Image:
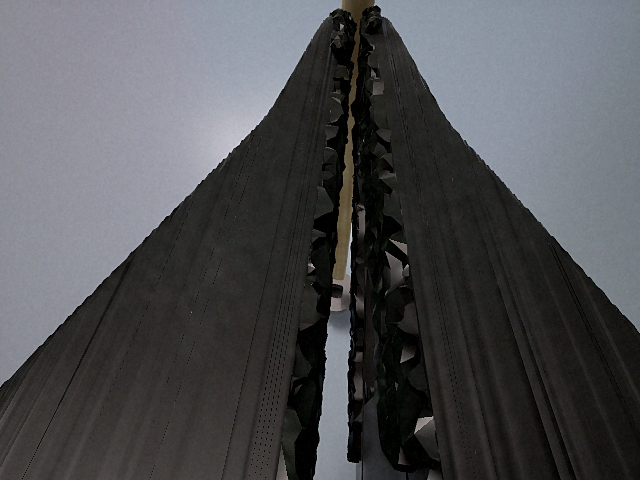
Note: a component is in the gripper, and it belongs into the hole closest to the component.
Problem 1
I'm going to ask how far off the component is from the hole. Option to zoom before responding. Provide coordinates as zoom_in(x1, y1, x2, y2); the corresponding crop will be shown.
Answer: zoom_in(290, 240, 390, 340)
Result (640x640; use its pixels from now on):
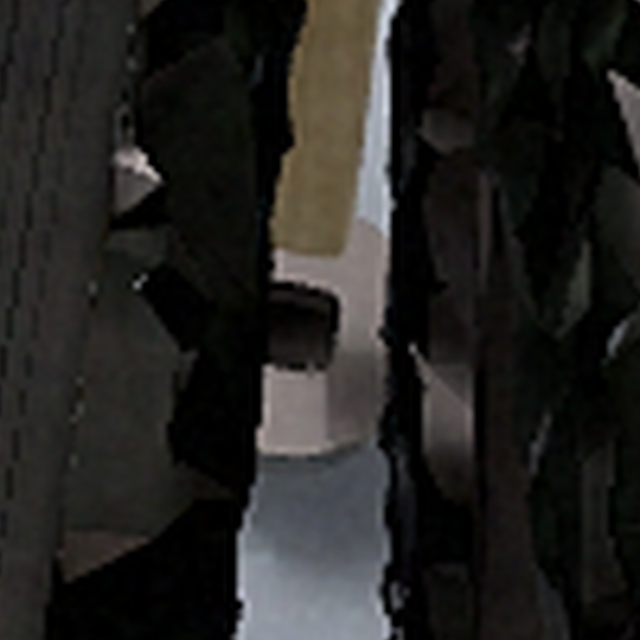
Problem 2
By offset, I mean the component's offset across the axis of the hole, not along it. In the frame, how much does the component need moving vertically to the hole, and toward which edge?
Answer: 5.8 mm, toward the bottom edge
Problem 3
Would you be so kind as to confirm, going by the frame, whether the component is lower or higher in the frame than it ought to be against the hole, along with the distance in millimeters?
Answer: Higher, 5.8 mm
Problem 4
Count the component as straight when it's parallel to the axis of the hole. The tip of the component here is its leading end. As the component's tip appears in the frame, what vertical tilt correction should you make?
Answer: Tip tilted up
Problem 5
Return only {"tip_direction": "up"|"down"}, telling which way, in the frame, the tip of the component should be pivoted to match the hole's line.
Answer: {"tip_direction": "up"}
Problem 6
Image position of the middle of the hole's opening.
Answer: (294, 326)
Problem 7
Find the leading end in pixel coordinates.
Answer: (310, 216)
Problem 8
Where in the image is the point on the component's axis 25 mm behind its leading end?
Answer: (316, 131)
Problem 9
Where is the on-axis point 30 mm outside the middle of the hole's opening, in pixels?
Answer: (301, 292)
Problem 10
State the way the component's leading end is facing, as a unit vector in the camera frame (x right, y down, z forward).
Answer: [0.02, 0.31, 0.95]
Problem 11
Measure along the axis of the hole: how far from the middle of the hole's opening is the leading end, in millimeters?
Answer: Unclear when looking along the axis: probably 14 to 43 mm. A look from the side would help.
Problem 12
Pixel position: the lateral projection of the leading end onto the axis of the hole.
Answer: (302, 288)
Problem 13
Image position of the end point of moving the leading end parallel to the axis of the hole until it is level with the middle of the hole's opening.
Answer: (301, 262)
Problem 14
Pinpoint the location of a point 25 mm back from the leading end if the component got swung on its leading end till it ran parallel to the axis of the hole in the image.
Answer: (318, 172)
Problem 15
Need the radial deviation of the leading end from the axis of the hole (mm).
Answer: 5.9
